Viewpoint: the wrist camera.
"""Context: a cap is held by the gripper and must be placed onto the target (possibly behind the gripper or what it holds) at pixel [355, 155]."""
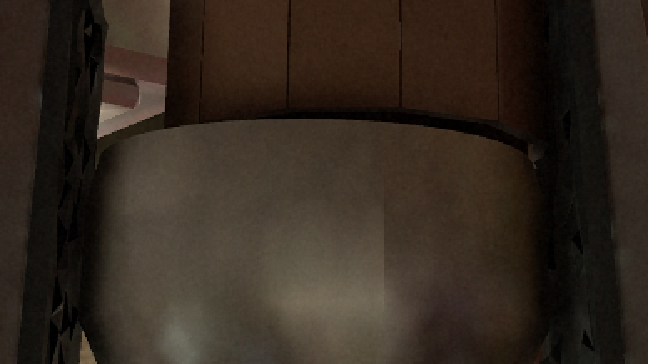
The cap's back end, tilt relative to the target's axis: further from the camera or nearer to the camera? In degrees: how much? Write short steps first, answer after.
If it were straight, the cap would be seen about 78° from end-on
It's seen about 79° from end-on
Its back end leans 79 - 78 = 1° further from the camera, so its leading end points nearer to the camera
Answer: 1° further

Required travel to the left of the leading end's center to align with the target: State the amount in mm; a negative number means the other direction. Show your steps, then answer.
Leading end at (314, 168), target at (355, 155)
Gap along the axis ≈ 1.7 mm
Pushed straight on, it lands at (315, 150)
Its miss has a component of 40.8 px to the left
Scale that way ≈ 10.51 px/mm
Offset = 40.8 / 10.51 = 3.9 mm
Answer: -3.9

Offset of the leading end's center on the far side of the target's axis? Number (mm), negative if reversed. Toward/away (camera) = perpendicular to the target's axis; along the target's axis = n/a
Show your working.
Leading end at (314, 168), target at (355, 155)
Gap along the axis ≈ 1.7 mm
Pushed straight on, it lands at (315, 150)
Its miss has a component of 4.5 px nearer to the camera
Scale that way ≈ 2.39 px/mm
Offset = 4.5 / 2.39 = 1.9 mm
Answer: -1.9
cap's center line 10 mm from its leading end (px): (313, 275)
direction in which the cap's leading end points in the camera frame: [0.02, -0.95, 0.31]
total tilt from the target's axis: 1°
